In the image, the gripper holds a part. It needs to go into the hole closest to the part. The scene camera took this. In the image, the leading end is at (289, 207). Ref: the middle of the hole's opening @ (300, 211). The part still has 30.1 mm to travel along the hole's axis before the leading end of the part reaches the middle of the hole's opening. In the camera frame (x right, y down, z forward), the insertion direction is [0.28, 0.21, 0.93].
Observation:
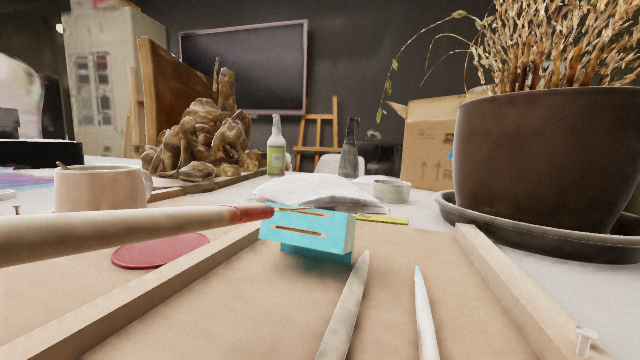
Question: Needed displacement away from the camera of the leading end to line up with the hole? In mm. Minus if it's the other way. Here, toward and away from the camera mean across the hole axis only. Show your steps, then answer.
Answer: Leading end at (289, 207), hole at (300, 211)
Gap along the axis ≈ 30.1 mm
Pushed straight in, it lands at (303, 210)
Its miss has a component of 2.2 px closer to the camera
Scale that way ≈ 1.05 px/mm
Offset = 2.2 / 1.05 = 2.1 mm
=> 2.1
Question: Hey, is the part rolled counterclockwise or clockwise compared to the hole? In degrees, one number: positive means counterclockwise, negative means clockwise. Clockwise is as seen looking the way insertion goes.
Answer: 7
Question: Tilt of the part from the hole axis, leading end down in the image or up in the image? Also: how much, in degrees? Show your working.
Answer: Leading end at (289, 207)
50 mm back along its center line: (252, 211)
If it were straight, that would be at (253, 197)
The difference has a component of 13.8 px down in the image
At about 1.79 px/mm, that's 13.8 / 1.79 = 7.7 mm
Its tail end leans asin(7.7 / 50) = 9° that way, so its leading end points up in the image
=> 9° up
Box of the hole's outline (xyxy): [278, 207, 323, 215]
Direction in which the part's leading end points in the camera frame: [0.29, 0.06, 0.95]
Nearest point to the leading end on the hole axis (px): (286, 207)
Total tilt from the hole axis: 9°
